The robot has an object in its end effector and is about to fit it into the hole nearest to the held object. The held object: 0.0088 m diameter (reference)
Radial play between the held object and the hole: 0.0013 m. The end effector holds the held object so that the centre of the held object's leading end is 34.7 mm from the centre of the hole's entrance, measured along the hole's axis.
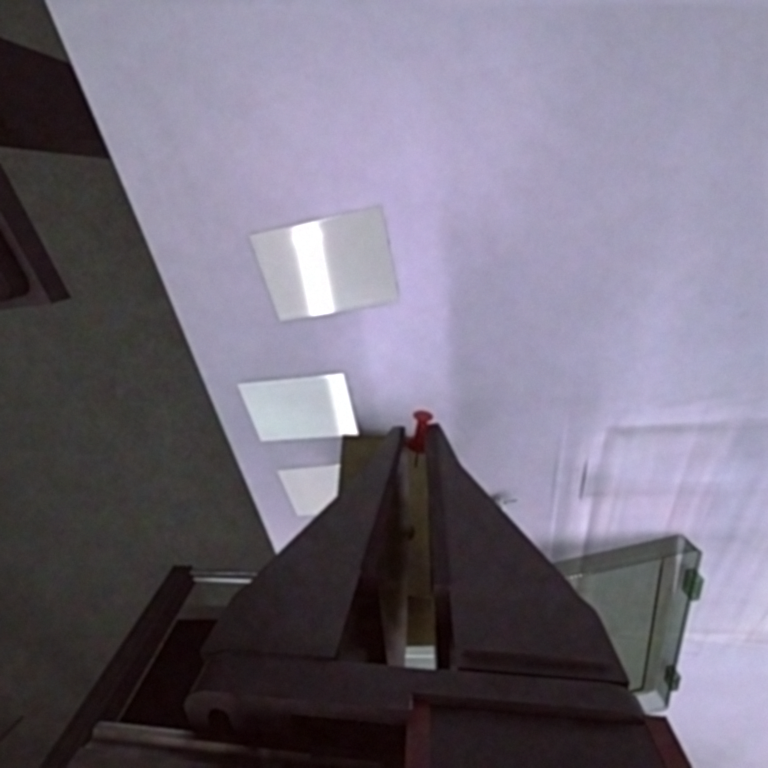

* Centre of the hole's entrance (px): (401, 530)
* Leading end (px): (415, 468)
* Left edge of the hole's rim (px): (387, 528)
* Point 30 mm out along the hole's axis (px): (408, 475)
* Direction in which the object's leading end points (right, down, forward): [-0.08, 0.91, 0.40]
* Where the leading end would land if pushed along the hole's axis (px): (405, 534)
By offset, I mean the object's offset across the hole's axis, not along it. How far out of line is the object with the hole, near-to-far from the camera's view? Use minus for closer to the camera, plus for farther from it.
-1.6 mm
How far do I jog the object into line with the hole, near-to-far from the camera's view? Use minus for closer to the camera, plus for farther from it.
+1.6 mm
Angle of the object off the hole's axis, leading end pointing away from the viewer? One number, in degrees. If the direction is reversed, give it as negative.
-5
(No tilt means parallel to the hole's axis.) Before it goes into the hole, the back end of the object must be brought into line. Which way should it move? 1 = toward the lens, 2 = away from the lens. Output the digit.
1
